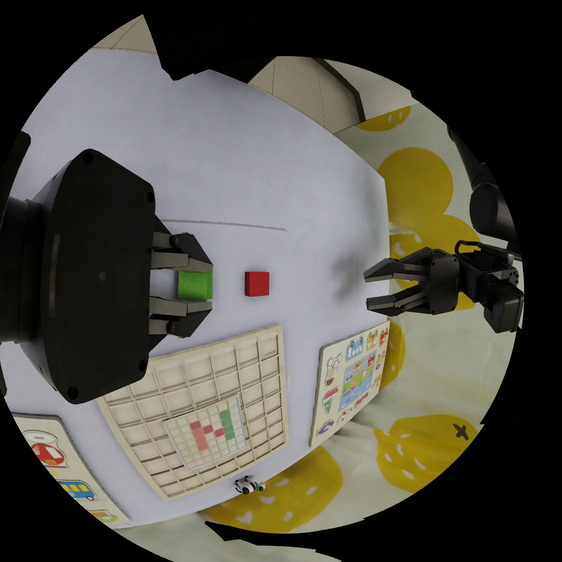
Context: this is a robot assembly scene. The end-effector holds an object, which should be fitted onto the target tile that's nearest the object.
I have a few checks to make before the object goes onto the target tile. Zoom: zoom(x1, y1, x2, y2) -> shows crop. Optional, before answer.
zoom(160, 230, 260, 330)
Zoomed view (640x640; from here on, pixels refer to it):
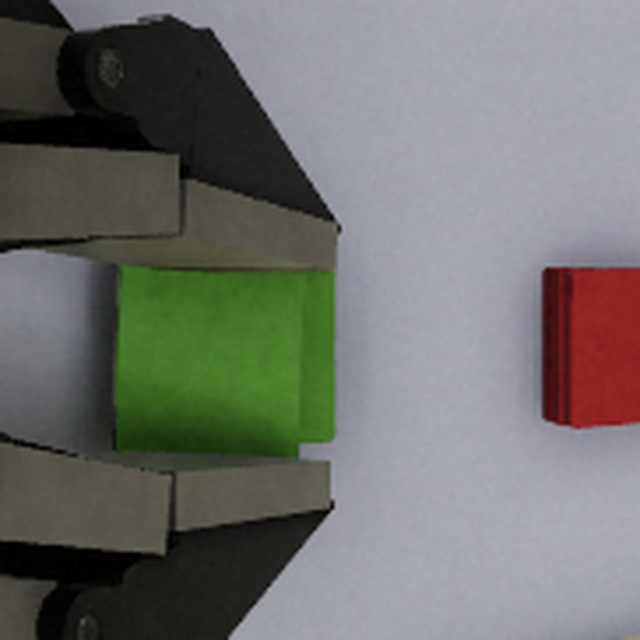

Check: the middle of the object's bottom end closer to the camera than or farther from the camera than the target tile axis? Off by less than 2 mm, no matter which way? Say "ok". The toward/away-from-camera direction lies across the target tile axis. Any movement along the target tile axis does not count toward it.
Closer

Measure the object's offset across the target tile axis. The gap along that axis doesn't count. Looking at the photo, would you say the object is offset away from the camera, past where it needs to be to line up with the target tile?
No

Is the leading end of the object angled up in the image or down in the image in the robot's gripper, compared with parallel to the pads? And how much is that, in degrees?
Can't tell exactly from this view: probably between 17° up and 20° down. I'd look again from closer, or from another side.

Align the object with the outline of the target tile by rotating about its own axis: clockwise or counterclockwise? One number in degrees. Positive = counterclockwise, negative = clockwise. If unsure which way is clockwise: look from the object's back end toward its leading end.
4

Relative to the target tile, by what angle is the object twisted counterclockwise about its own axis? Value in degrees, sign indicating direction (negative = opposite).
-4

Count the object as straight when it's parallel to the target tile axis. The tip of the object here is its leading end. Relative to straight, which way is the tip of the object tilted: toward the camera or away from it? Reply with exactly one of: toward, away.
away
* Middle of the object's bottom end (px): (206, 362)
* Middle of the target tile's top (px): (253, 356)
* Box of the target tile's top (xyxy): [165, 262, 337, 452]
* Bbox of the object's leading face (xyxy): [111, 261, 300, 460]
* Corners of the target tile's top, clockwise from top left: (165, 262), (337, 263), (337, 442), (167, 452)
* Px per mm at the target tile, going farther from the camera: 6.6
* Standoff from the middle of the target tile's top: 6 mm
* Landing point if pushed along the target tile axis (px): (195, 359)
